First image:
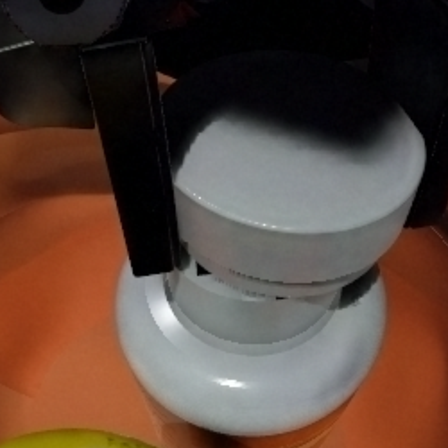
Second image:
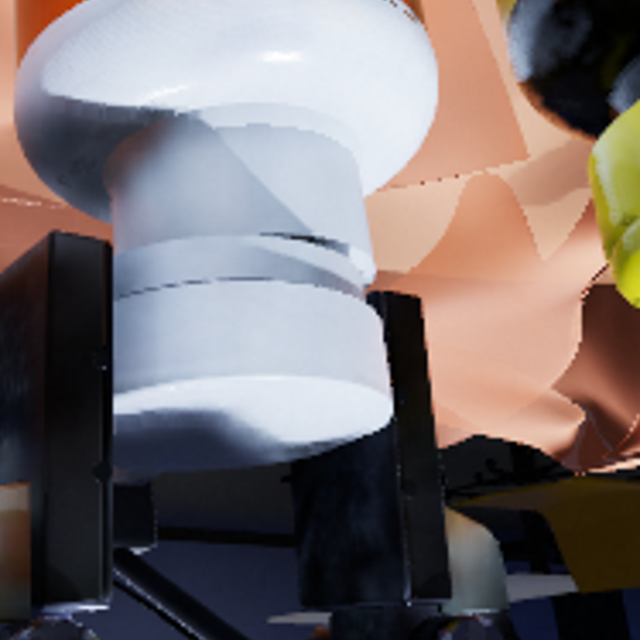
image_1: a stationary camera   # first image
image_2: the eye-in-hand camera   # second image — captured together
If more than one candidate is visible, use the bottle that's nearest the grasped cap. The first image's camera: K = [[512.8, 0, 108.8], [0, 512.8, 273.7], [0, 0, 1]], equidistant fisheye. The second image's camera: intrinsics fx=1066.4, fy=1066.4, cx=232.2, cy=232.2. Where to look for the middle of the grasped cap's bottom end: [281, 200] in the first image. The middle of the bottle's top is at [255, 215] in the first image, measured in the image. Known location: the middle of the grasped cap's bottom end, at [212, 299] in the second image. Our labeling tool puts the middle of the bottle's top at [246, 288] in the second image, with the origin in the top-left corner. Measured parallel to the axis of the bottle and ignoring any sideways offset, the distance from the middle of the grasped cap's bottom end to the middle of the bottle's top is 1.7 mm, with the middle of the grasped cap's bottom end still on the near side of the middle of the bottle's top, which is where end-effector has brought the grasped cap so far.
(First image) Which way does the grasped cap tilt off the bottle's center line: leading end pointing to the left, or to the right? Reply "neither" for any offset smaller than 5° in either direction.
neither

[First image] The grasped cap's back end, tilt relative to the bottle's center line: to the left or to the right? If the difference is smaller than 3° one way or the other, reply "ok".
ok

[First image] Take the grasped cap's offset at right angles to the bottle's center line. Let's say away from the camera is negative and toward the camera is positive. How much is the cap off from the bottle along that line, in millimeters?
-2.2 mm

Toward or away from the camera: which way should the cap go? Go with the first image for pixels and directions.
Toward the camera
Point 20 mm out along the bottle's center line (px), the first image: [257, 118]
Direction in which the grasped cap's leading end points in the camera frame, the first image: [0.18, 0.56, 0.81]
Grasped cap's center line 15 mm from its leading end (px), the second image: [221, 419]
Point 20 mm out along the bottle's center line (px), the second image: [263, 447]
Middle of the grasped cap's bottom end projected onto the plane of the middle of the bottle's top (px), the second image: [211, 286]
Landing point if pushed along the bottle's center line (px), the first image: [280, 207]

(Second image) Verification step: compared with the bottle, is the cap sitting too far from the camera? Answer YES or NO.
NO

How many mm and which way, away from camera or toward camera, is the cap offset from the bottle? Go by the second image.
1.9 mm toward the camera.
